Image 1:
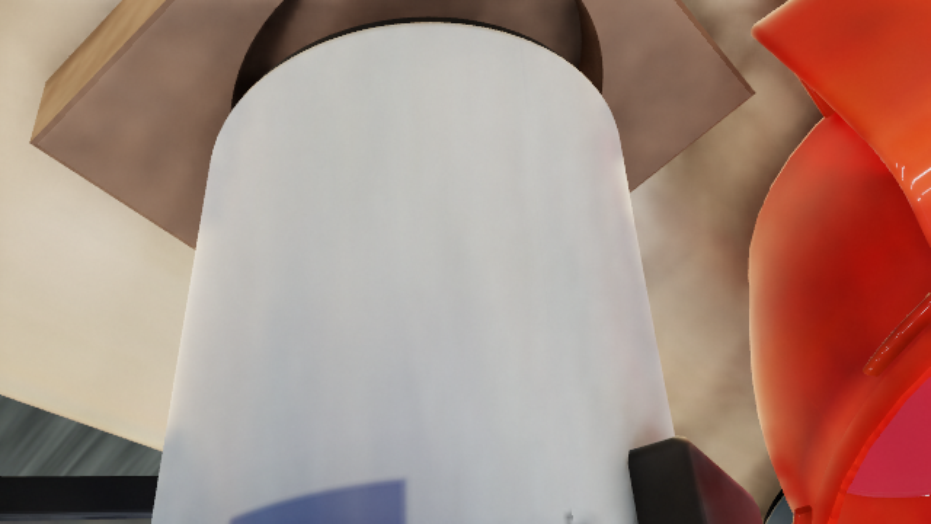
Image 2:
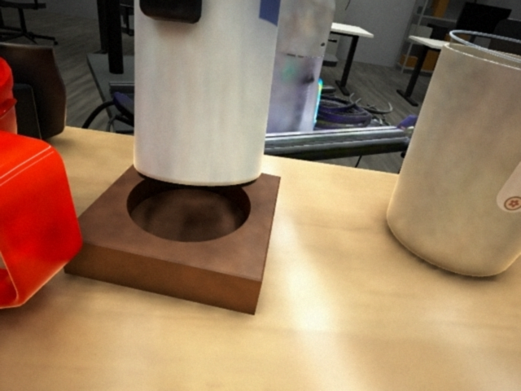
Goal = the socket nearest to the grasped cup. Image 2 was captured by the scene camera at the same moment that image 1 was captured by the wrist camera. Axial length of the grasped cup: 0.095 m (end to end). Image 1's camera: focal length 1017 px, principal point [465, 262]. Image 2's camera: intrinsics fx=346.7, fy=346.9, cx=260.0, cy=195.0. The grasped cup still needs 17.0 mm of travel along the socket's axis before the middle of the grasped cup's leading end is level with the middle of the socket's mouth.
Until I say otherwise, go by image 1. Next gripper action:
Tilt the grasped cup's rear end 11° right and 12° toward the camera, pivoting on its leading end. Shift the grasped cup 3.4 mm right and 1.1 mm away from the camera. Then guide it straight in.
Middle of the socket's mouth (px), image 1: [420, 116]
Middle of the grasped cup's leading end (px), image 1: [415, 166]
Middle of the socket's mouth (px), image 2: [191, 200]
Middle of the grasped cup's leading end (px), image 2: [199, 172]
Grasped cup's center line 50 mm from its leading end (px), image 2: [205, 74]
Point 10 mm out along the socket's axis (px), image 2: [192, 185]
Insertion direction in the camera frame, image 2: [-0.16, 0.84, 0.52]
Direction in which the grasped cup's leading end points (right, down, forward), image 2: [-0.10, 0.96, 0.28]
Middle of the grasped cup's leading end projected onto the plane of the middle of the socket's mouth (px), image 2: [197, 199]
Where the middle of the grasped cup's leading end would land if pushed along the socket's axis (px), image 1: [401, 116]
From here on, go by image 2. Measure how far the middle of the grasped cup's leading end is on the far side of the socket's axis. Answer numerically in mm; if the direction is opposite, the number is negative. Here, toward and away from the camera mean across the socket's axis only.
1.7
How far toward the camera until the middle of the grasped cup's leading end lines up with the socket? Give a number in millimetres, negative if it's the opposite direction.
1.7
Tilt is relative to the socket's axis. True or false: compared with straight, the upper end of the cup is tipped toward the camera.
False
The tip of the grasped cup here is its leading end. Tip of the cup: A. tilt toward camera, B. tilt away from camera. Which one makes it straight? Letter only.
B
